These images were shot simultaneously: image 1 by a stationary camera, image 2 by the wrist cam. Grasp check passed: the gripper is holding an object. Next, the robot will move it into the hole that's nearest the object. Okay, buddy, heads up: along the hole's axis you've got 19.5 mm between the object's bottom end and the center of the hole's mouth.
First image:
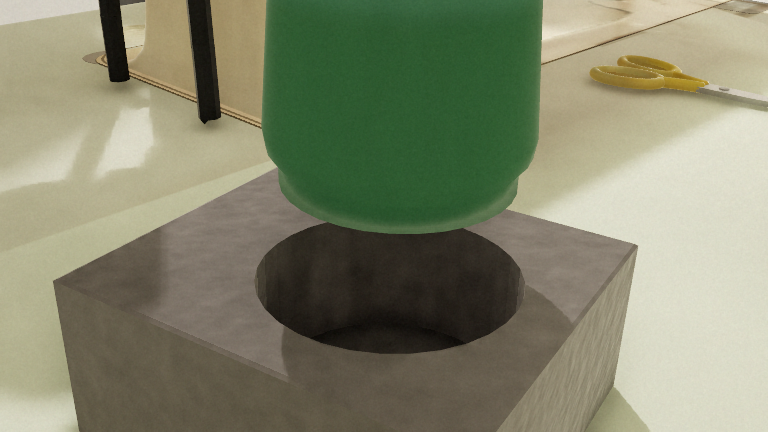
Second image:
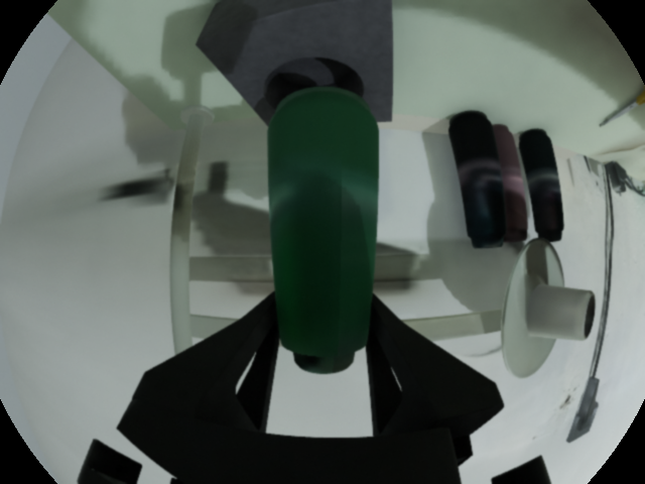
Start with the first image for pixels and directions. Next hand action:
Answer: Move the object 1 mm left and 6 mm closer to the camera. Then guide it straight in.
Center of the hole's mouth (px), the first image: (389, 274)
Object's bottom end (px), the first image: (398, 178)
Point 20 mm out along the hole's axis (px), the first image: (392, 187)
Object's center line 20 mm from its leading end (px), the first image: (401, 84)
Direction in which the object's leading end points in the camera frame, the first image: [-0.03, 0.89, 0.45]
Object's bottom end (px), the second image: (323, 116)
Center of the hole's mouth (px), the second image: (313, 92)
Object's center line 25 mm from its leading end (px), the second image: (323, 159)
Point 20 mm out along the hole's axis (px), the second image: (313, 120)
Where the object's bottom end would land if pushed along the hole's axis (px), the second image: (322, 88)
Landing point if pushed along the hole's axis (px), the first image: (395, 261)
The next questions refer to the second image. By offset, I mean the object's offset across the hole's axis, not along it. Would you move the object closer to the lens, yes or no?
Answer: No
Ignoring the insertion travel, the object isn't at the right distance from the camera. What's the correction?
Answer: Move it farther from the camera.
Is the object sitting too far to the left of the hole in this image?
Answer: No
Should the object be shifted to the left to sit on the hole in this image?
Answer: Yes
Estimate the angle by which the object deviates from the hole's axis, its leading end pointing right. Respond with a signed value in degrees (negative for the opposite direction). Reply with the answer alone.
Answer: 0
